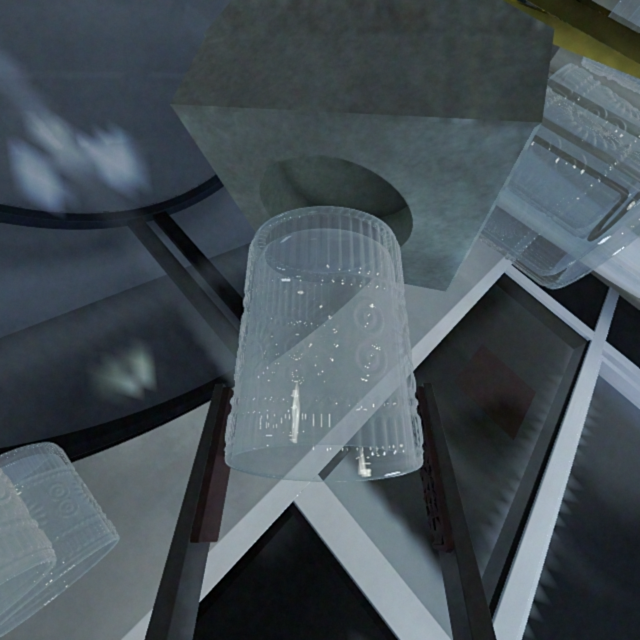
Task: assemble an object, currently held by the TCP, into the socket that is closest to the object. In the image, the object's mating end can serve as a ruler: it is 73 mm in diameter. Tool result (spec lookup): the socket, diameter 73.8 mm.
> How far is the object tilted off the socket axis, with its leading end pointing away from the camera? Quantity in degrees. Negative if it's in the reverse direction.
3
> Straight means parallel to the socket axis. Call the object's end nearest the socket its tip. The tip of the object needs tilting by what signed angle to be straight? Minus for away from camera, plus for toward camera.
+3°
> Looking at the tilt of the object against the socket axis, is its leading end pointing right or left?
left
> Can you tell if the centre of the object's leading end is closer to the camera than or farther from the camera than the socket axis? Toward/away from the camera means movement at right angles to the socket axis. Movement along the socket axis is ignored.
farther
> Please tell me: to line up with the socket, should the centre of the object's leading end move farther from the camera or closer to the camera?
closer
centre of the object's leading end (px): [324, 246]
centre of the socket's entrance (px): [333, 217]
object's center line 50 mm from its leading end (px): [323, 347]
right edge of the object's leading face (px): [390, 252]
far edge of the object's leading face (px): [316, 274]
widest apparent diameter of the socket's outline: 159 px
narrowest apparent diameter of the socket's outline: 93 px
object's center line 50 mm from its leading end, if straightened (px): [293, 342]
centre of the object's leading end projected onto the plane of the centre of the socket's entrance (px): [331, 225]
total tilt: 16°
